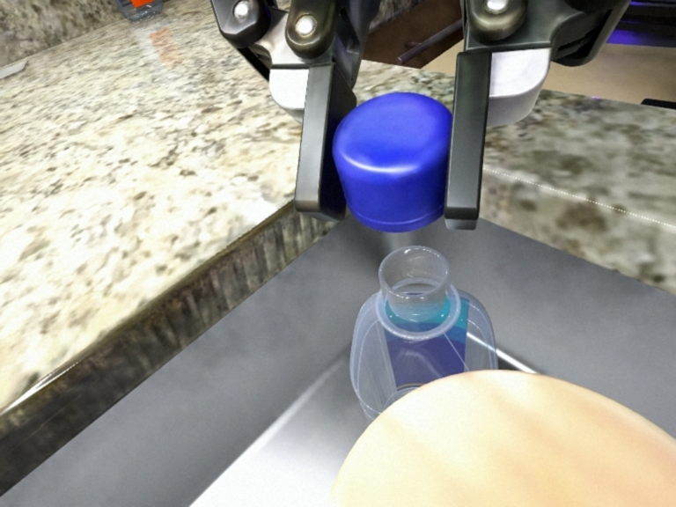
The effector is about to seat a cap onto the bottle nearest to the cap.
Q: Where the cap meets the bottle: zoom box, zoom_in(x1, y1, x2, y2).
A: zoom_in(210, 80, 560, 430)
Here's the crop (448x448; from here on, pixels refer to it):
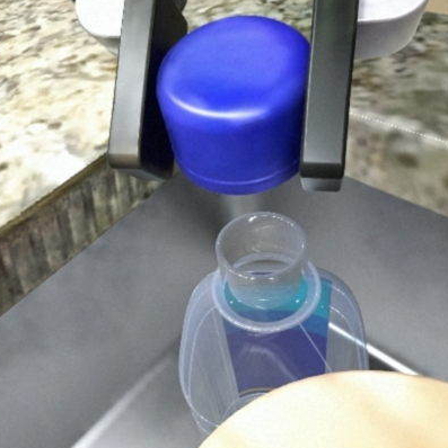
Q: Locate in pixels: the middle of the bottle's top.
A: (260, 243)
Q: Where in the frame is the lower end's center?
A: (242, 138)
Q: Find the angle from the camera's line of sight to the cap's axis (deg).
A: 41
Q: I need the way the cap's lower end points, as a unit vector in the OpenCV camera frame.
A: [0.23, 0.52, 0.82]
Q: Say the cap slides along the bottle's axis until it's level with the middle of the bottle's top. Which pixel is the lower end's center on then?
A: (255, 250)
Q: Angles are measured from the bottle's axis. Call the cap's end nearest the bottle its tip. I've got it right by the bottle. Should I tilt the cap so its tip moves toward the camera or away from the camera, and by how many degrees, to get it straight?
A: Tip toward the camera, 12°
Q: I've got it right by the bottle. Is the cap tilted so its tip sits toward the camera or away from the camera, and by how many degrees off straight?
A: Tip away from the camera, 12°
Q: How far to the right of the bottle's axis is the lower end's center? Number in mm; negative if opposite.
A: -1.7
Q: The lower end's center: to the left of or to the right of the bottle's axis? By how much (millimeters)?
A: 1.7 mm left
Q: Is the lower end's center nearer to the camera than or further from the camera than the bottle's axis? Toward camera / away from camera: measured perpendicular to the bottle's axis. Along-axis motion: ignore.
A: Nearer
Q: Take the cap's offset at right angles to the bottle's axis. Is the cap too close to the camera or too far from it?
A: Too close
